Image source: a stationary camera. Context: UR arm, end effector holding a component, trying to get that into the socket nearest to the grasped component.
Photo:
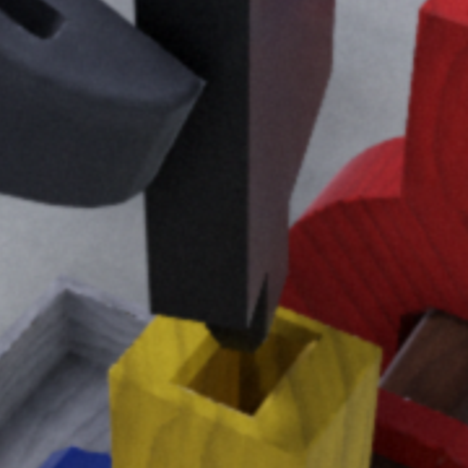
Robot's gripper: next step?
Twist the component 16.0 degrees clockwise, as seen from its back end. Then slide it straight in.
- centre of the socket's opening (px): (246, 358)
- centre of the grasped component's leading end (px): (246, 326)
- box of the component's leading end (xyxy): [212, 292, 280, 361]
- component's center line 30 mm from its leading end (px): (248, 19)
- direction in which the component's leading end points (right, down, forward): [-0.01, 0.74, 0.67]
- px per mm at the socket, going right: 12.3
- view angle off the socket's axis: 44.5 degrees
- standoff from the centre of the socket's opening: 3 mm
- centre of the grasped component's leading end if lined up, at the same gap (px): (247, 330)
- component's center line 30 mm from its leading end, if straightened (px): (258, 14)
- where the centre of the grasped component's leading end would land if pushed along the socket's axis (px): (245, 354)
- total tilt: 1.8 degrees
